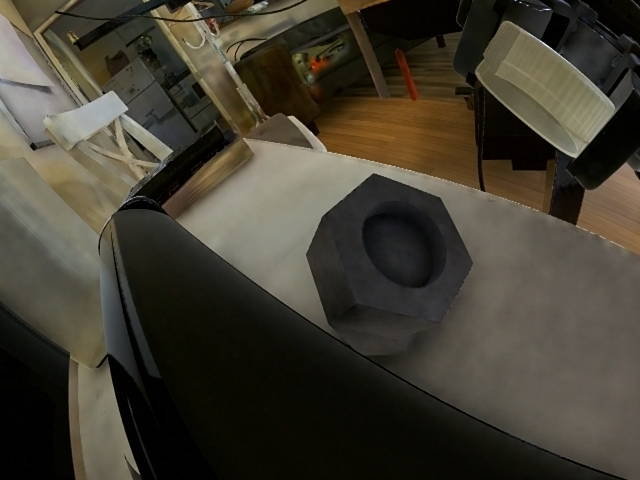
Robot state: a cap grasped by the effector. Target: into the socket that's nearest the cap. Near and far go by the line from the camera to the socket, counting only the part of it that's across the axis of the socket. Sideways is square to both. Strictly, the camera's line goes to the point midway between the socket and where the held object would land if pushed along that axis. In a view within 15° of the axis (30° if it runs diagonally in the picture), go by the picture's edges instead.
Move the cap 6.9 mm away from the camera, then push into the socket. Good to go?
Not yet. That move goes the wrong way. Tilt the cap's back end 5° down in the image, pivoting on its leading end. Move the cap 6.9 mm towards the camera. Then guide it straight in.
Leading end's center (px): (530,108)
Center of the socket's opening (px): (407,241)
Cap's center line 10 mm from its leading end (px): (556,70)
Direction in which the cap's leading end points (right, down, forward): [-0.18, 0.52, 0.83]
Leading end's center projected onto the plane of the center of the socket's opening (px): (418,228)
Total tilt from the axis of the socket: 5°
